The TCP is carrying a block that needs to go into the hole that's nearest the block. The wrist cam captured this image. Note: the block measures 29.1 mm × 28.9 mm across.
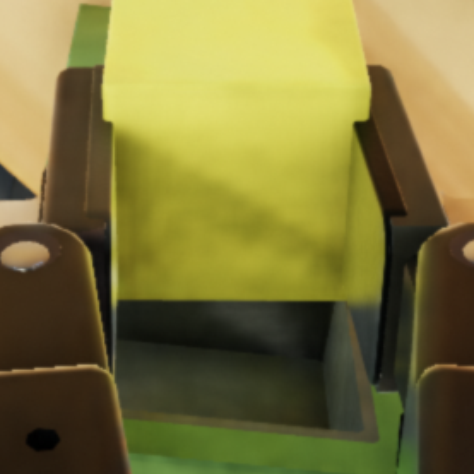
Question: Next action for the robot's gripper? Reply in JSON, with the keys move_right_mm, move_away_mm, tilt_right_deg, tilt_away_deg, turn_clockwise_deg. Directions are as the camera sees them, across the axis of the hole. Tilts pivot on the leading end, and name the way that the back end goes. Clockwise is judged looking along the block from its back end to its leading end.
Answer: {"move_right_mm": 0.4, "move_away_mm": -10.5, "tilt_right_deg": 6, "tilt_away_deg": 4, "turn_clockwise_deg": 1}

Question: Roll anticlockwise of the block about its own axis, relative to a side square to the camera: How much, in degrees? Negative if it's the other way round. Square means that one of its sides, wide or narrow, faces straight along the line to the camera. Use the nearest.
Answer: 2

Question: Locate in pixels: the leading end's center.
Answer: (229, 234)

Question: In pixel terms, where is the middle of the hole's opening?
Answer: (216, 332)

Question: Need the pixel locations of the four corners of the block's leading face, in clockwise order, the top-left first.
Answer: (120, 173), (333, 174), (352, 303), (109, 302)

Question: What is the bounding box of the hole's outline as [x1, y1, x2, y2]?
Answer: [68, 245, 364, 433]

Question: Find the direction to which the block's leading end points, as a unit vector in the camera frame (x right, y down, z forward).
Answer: [-0.02, 0.81, 0.58]

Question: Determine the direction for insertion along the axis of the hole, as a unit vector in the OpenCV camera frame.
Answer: [-0.13, 0.84, 0.52]

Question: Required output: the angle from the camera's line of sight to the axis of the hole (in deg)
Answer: 55°

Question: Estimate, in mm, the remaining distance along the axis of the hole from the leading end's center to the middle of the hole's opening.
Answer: 8.1 mm

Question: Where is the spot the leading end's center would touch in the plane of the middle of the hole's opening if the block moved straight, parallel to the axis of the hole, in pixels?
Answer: (220, 286)
